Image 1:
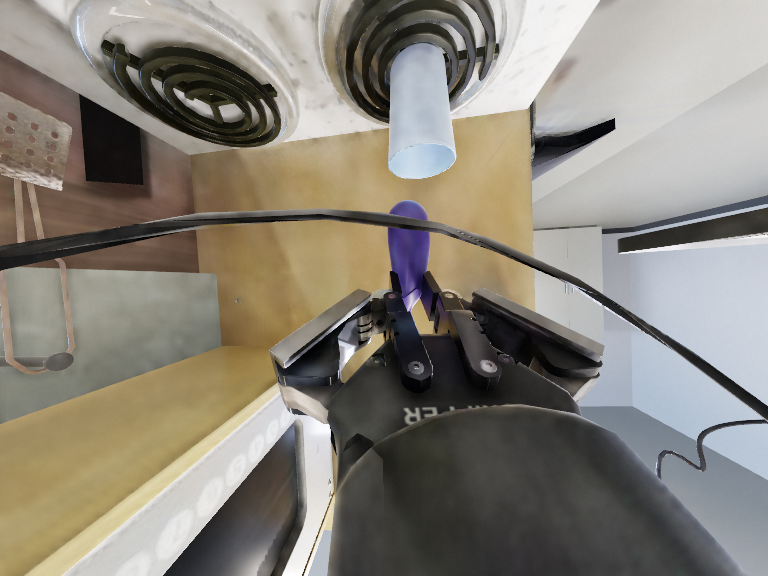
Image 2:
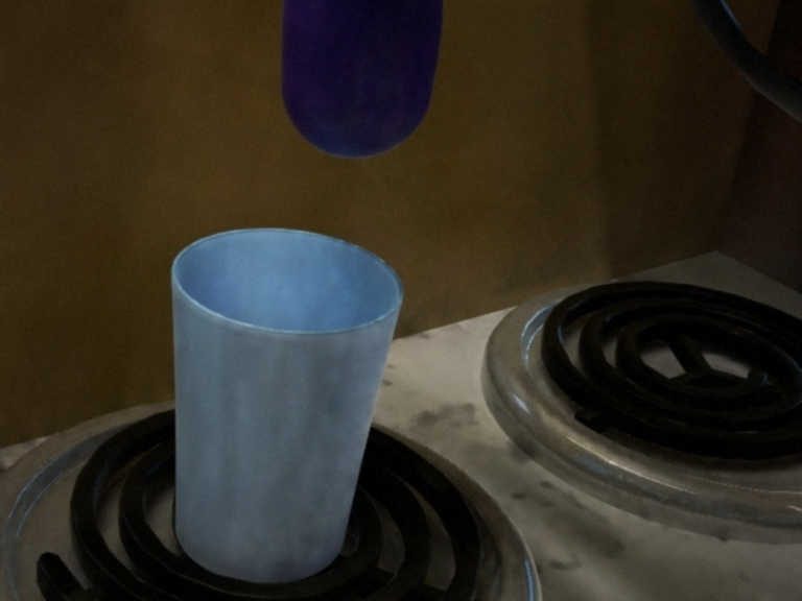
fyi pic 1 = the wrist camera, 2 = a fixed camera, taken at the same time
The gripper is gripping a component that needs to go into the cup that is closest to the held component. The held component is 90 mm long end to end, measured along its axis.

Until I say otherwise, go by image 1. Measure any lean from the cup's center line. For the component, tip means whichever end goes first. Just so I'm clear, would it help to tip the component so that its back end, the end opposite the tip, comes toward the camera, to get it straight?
Yes

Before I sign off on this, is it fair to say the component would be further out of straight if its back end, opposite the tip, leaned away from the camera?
Yes

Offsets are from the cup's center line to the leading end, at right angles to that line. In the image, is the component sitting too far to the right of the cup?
No

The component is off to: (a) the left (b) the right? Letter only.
a
